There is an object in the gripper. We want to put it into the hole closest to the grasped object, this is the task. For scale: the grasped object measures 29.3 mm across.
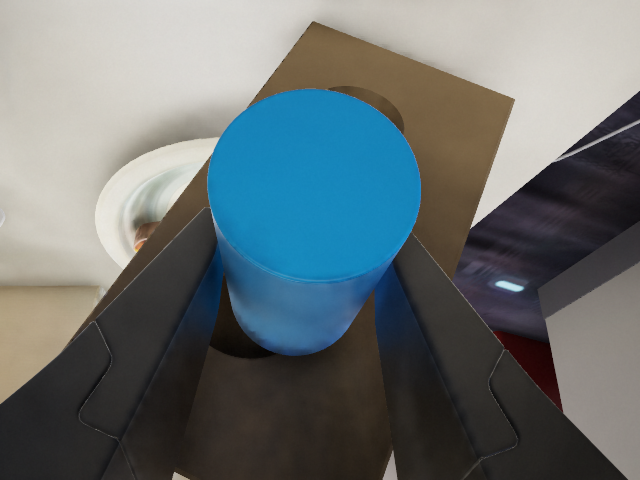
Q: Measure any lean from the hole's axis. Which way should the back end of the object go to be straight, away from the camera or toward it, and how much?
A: Away from the camera, 14 degrees.

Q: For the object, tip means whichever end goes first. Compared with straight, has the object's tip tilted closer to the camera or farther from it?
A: Farther from the camera.

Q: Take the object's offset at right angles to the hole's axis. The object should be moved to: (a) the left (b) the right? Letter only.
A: a
